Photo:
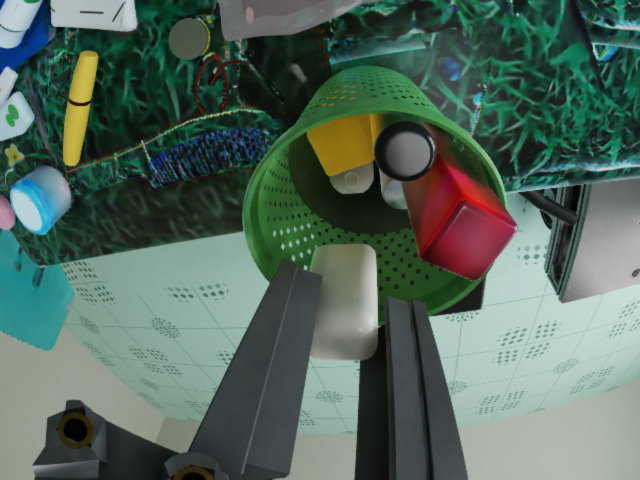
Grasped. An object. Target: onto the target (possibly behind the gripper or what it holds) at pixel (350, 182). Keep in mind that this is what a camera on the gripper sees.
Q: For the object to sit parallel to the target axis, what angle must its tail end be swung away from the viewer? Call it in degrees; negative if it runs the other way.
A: 4.5
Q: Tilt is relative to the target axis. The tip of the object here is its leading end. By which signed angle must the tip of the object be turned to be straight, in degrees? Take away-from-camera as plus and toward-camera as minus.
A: -4.5°
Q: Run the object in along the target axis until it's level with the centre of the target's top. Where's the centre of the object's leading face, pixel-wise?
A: (350, 197)
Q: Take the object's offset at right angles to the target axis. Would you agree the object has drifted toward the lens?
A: No
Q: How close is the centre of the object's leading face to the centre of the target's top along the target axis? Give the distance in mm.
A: 48 mm
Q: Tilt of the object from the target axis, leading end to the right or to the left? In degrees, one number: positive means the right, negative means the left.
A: 0.0
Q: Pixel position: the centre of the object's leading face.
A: (345, 267)
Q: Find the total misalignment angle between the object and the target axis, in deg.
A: 4.5°
